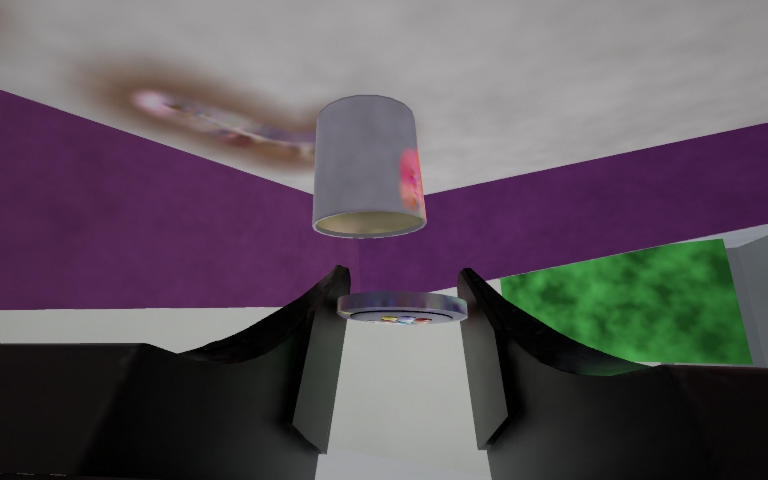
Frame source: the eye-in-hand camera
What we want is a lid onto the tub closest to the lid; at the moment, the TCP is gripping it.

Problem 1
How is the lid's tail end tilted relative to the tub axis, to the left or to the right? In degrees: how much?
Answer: Left, 4.2°
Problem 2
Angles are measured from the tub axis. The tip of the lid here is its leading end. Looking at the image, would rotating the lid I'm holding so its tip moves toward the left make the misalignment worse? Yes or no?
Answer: No
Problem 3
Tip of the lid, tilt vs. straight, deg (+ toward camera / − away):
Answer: -7.7°
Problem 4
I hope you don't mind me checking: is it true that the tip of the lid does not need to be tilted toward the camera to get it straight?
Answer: No
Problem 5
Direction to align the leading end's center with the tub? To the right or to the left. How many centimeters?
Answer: Left, 1.1 cm
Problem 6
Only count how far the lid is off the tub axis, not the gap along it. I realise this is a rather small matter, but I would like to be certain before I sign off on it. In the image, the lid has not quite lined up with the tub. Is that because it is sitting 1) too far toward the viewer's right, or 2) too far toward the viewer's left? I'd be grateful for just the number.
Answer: 1
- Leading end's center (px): x=401, y=303
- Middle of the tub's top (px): x=369, y=226
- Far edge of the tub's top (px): x=371, y=234
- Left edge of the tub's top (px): x=333, y=228
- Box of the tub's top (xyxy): [333, 217, 405, 234]
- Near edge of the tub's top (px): x=367, y=217
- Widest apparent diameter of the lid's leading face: 129 px
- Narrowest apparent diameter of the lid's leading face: 21 px
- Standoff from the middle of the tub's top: 3.0 cm
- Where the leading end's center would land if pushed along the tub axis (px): x=397, y=225
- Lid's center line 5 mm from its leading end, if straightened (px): x=402, y=317
